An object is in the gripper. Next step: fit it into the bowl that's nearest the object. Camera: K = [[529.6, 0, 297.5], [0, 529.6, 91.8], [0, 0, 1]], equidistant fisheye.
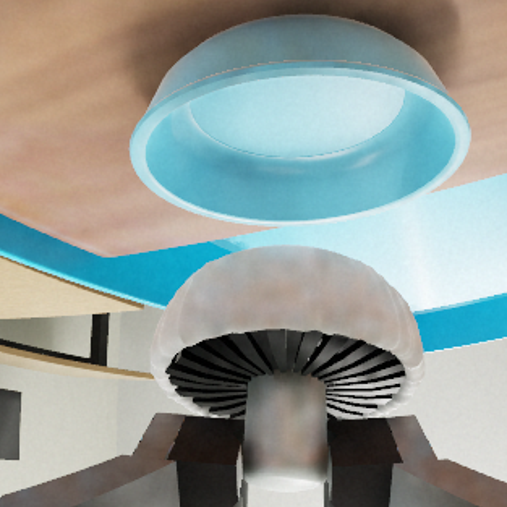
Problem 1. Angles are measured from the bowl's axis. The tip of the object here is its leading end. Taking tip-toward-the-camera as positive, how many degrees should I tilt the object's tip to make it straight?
22 degrees
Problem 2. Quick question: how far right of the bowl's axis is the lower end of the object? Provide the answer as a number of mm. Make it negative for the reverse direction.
-4
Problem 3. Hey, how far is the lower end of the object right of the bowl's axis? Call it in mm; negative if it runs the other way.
-4
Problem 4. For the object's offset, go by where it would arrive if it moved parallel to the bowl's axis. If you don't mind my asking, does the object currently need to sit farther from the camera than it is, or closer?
farther
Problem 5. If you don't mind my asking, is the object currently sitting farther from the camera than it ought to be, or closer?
closer
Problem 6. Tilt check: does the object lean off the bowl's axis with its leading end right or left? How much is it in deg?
right, 3 degrees
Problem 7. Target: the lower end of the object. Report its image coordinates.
(289, 299)
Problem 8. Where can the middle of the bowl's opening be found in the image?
(301, 169)
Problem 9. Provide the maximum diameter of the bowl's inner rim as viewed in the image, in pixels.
313 px
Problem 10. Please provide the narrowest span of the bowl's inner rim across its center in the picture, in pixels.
144 px
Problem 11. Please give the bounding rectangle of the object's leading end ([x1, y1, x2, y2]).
[193, 238, 385, 344]
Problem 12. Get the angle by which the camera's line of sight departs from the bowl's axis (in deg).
64 degrees
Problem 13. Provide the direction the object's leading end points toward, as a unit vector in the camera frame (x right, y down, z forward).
[0.01, -0.55, 0.83]
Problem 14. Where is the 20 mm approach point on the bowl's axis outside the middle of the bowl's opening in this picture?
(306, 259)
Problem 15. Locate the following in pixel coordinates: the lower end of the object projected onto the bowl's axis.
(308, 302)
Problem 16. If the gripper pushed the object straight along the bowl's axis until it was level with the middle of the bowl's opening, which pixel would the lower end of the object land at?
(283, 162)
